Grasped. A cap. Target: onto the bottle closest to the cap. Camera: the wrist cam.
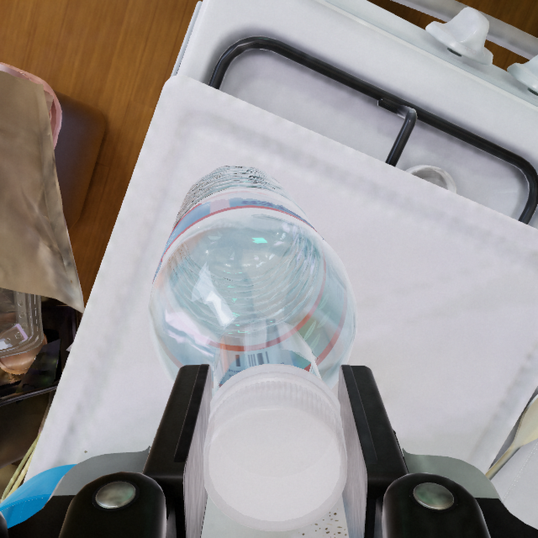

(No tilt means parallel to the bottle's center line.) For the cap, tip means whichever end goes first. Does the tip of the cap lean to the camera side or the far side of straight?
It leans to the far side, by 1.8°.
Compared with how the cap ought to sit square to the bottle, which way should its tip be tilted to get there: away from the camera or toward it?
Toward it
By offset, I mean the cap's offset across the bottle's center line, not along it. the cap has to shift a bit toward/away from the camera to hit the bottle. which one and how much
toward, 1.5 mm
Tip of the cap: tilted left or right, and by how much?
Right by 6.6°
